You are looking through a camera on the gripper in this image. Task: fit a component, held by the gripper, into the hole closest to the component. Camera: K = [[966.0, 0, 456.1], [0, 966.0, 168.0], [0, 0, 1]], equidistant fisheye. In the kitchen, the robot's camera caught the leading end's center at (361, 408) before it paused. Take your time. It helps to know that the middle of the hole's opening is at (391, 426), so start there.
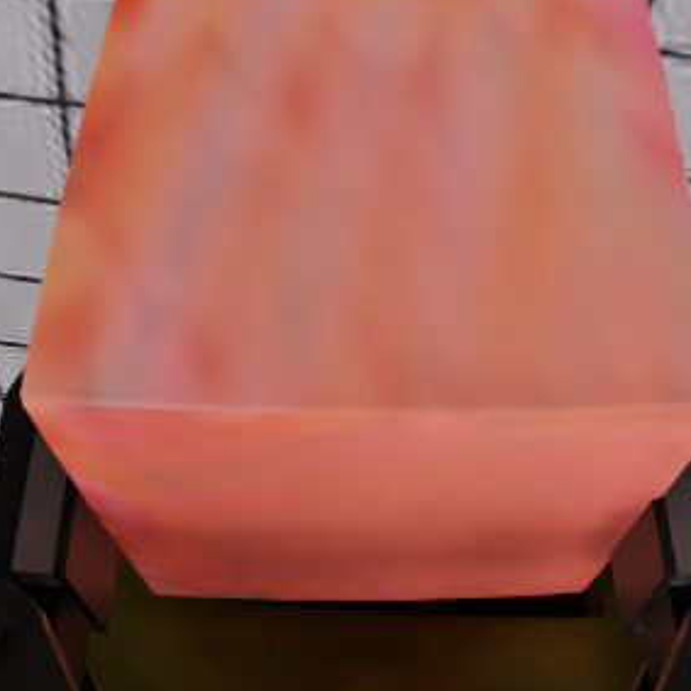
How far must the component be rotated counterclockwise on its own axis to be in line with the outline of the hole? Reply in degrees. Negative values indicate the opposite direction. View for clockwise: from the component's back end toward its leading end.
-4.1
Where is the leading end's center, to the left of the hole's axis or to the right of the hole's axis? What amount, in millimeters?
Left, 5.3 mm
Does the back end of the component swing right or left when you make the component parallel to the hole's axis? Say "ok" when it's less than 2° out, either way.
ok
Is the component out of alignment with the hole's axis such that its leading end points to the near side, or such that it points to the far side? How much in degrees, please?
Far side, 7.1°
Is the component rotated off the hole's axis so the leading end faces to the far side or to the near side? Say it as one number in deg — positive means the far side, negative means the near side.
7.1
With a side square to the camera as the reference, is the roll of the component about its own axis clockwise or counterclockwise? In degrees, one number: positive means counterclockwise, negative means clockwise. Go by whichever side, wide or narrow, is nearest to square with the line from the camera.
1.9
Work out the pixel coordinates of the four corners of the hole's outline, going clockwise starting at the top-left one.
(218, 264), (580, 286), (613, 616), (152, 592)
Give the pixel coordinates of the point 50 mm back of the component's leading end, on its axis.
(367, 236)
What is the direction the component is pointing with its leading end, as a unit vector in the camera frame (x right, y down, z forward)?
[-0.10, 0.65, 0.76]
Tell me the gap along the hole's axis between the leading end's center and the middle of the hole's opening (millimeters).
6.0 mm
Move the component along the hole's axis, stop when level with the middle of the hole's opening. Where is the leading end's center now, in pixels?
(361, 426)
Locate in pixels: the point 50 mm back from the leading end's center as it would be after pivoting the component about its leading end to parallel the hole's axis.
(364, 200)
